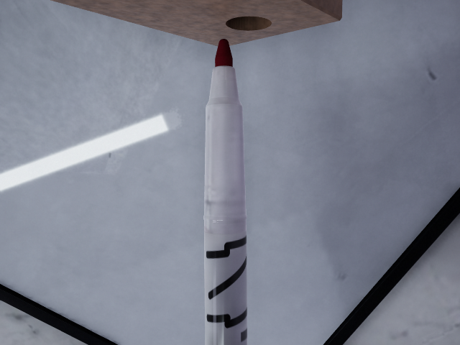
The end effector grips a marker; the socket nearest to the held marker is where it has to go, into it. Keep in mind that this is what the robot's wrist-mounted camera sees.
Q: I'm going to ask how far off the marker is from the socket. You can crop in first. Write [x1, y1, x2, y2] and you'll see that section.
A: [110, 0, 310, 200]
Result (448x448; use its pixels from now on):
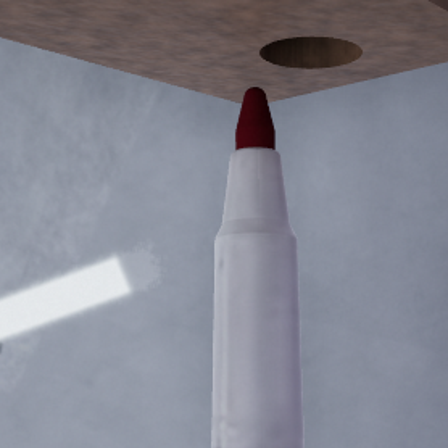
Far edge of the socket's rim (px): [309, 68]
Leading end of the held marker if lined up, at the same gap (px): [310, 83]
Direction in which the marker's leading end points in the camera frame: [-0.01, -1.00, -0.01]
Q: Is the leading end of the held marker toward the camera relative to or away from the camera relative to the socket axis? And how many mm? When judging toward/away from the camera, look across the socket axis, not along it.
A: Away, 1.6 mm
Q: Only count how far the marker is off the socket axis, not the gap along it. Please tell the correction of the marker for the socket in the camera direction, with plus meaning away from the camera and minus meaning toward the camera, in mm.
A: -1.6 mm
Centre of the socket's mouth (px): [310, 53]
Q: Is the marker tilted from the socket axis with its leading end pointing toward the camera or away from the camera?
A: Away
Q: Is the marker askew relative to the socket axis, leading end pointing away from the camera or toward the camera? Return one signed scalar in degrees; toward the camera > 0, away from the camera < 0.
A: -4
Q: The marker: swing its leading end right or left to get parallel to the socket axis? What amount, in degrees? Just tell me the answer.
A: Right, 1°
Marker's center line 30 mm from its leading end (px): [257, 398]
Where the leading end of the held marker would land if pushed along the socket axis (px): [255, 58]
